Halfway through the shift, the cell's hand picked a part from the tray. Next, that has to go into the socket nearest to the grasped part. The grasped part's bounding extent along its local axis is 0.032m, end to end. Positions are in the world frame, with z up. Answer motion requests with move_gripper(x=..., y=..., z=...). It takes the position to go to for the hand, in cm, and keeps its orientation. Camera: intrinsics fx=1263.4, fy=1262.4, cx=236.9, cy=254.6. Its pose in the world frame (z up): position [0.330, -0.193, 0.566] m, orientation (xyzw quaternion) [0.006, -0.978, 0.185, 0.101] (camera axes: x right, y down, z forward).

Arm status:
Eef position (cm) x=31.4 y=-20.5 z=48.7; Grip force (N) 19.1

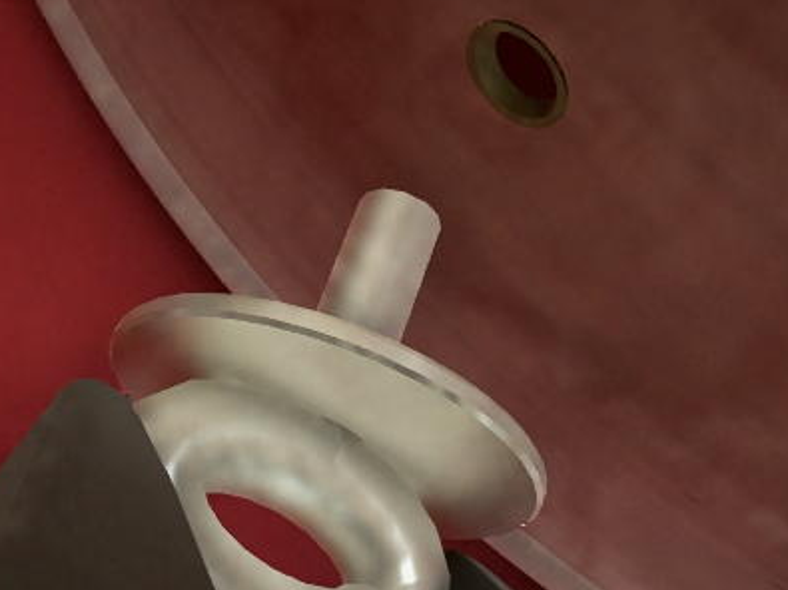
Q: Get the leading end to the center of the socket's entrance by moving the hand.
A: move_gripper(x=30.8, y=-21.2, z=49.4)
